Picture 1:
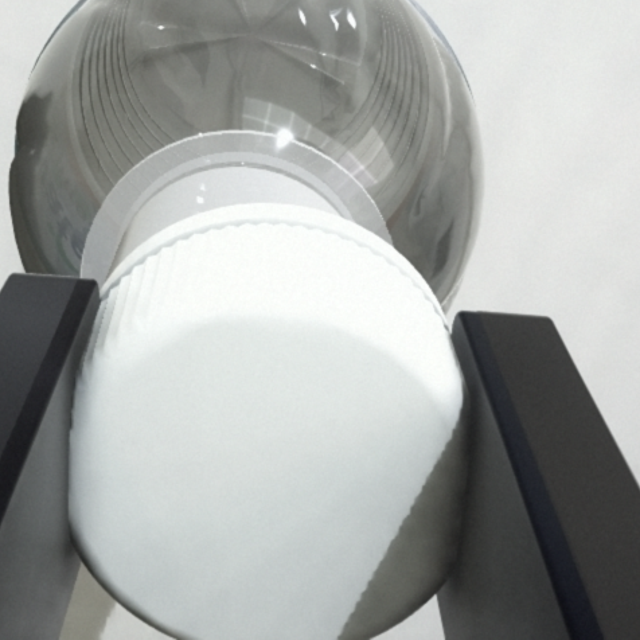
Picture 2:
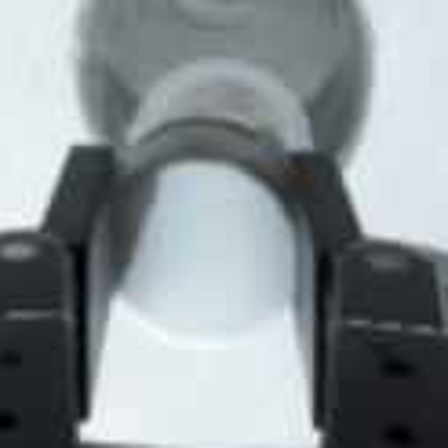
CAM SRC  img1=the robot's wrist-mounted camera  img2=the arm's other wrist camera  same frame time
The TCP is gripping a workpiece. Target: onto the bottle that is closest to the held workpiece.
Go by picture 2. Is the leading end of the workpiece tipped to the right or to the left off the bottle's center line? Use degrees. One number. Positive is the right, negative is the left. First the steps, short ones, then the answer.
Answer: Leading end at (203, 208)
10 mm back along its center line: (202, 237)
If it were straight, that would be at (202, 240)
The difference has a component of 0.4 px to the left
At about 6.78 px/mm, that's 0.4 / 6.78 = 0.1 mm
Its tail end leans asin(0.1 / 10) = 1° that way, so its leading end points to the right
Answer: +1

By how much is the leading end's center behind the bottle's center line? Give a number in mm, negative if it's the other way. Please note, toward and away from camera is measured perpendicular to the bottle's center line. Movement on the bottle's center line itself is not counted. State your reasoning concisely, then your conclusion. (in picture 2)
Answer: Picture 2: leading end at (203, 208), bottle at (220, 149)
Picture 1: leading end at (264, 379), bottle at (237, 289)
Let g be the gap along the axis, d the offset away from picture 2's camera, and s the offset to the right in picture 2
s ≈ -2.5 mm
In picture 2 it looks 9.0 mm out along the axis: 0.4 g + 0.91 d + 0.01 s = 9.0
In picture 1 it looks 7.0 mm out along the axis: 0.37 g - 0.93 d - 0.03 s = 7.0
Solving: g = 20.7 mm, d = 0.8 mm
Answer: +0.8

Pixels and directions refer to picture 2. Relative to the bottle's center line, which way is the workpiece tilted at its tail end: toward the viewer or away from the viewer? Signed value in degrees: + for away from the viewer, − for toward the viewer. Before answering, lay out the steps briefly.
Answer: Leading end at (203, 208)
10 mm back along its center line: (202, 237)
If it were straight, that would be at (202, 240)
The difference has a component of 3.5 px toward the viewer
At about 6.44 px/mm, that's 3.5 / 6.44 = 0.5 mm
Its tail end leans asin(0.5 / 10) = 3° that way, so its leading end points away from the viewer
Answer: -3
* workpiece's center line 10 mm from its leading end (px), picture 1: (265, 450)
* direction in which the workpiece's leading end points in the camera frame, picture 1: [0.06, -0.28, 0.96]
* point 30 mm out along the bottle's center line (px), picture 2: (219, 235)
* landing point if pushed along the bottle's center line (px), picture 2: (206, 152)
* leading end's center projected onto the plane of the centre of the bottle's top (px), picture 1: (263, 284)
